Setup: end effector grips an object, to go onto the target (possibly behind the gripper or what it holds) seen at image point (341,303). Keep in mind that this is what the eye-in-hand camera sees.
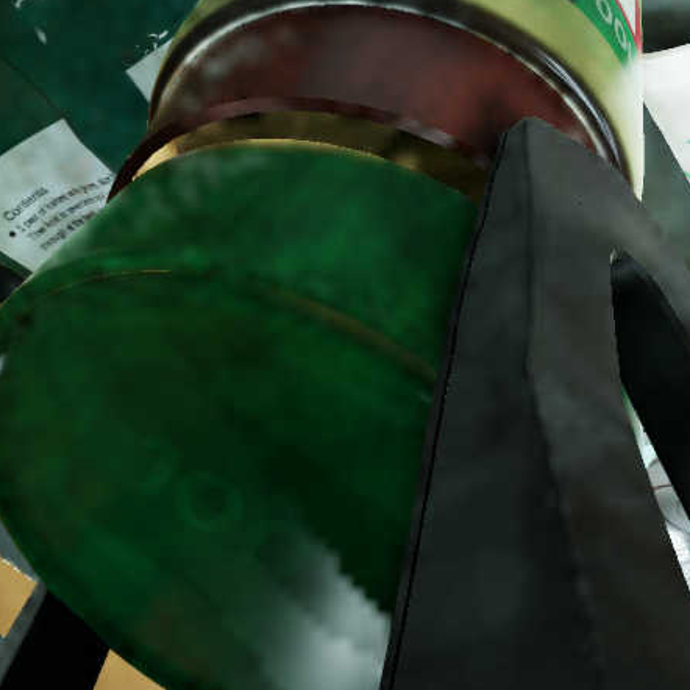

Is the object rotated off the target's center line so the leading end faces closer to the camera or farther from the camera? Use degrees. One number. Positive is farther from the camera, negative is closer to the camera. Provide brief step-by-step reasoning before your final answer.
If it were straight, the object would be seen about 56° from end-on
It's seen about 49° from end-on
Its rear end leans 56 - 49 = 7° closer to the camera, so its leading end points farther from the camera
Final answer: 7
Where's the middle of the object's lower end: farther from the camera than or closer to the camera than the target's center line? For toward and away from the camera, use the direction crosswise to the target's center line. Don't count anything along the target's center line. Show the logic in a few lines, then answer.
Leading end at (334, 400), target at (341, 303)
Gap along the axis ≈ 9.1 mm
Pushed straight on, it lands at (354, 336)
Its miss has a component of 27.1 px farther from the camera
Scale that way ≈ 5.44 px/mm
Offset = 27.1 / 5.44 = 5.0 mm
Final answer: farther
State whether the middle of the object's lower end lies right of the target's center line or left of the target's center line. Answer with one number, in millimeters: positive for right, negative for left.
2.6
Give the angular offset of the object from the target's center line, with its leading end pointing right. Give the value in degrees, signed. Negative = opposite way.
8
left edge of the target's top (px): (100, 223)
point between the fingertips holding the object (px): (338, 308)
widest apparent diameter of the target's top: 518 px
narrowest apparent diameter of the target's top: 338 px
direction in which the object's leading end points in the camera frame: [0.34, -0.45, 0.83]
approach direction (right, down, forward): [0.24, -0.59, 0.77]
